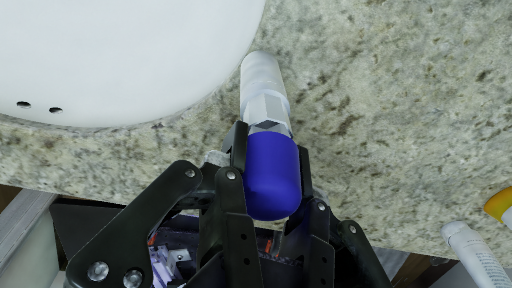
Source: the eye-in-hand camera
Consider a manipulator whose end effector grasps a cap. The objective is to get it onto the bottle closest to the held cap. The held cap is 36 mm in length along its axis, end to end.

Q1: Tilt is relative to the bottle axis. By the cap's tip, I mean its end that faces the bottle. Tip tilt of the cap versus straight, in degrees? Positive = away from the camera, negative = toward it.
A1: -9.7°
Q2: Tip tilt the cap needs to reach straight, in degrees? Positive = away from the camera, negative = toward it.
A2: +9.7°
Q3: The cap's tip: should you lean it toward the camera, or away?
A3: away
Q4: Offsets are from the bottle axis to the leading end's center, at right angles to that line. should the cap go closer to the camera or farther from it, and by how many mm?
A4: closer to the camera, 1.7 mm
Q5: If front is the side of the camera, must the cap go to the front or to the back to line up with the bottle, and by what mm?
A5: To the front, 1.7 mm.
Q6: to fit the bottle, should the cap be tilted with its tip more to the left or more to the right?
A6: left
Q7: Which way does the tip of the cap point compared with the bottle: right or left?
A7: Right
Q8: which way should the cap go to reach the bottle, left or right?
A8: right
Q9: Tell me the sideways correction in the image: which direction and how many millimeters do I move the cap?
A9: Right, 1.7 mm
